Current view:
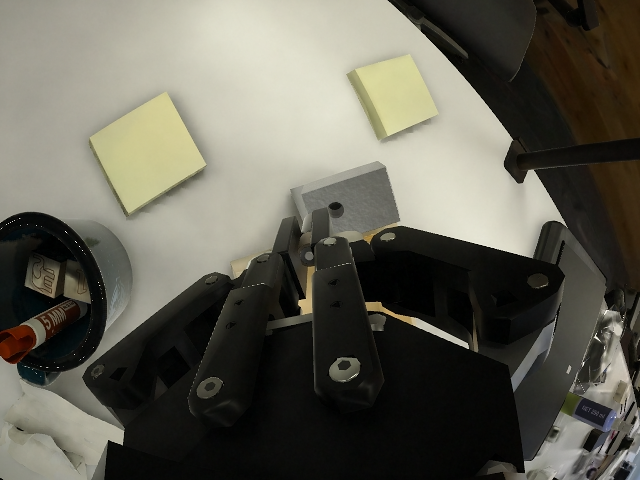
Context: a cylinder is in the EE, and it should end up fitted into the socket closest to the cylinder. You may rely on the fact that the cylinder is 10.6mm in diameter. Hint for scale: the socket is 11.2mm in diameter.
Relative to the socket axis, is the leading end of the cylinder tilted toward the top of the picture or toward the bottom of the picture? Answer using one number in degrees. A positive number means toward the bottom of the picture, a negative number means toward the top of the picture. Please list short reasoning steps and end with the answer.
Leading end at (313, 222)
30 mm back along its center line: (310, 243)
If it were straight, that would be at (311, 241)
The difference has a component of 1.9 px toward the bottom of the picture
At about 2.12 px/mm, that's 1.9 / 2.12 = 0.9 mm
Its back end leans asin(0.9 / 30) = 2° that way, so its leading end points toward the top of the picture
Answer: -2
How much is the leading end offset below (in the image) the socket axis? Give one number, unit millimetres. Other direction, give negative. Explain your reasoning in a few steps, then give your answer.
Leading end at (313, 222), socket at (335, 210)
Gap along the axis ≈ 46.1 mm
Pushed straight in, it lands at (316, 202)
Its miss has a component of 7.5 px toward the top of the picture
Scale that way ≈ 1.46 px/mm
Offset = 7.5 / 1.46 = 5.1 mm
Answer: -5.1
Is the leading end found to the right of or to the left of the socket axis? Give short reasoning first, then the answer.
Leading end at (313, 222), socket at (335, 210)
Gap along the axis ≈ 46.1 mm
Pushed straight in, it lands at (316, 202)
Its miss has a component of 19.5 px to the left
Scale that way ≈ 1.5 px/mm
Offset = 19.5 / 1.5 = 13.0 mm
Answer: left
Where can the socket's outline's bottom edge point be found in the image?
(335, 218)
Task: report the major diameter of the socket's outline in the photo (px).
17 px
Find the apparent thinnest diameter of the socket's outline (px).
16 px
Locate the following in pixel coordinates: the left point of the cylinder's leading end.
(303, 222)
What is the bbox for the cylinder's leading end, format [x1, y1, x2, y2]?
[303, 212, 323, 231]
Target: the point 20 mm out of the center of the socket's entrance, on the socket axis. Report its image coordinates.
(336, 218)
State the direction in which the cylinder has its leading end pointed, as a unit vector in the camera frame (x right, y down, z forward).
[0.02, -0.36, 0.93]
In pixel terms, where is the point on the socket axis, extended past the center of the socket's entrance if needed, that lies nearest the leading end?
(337, 231)
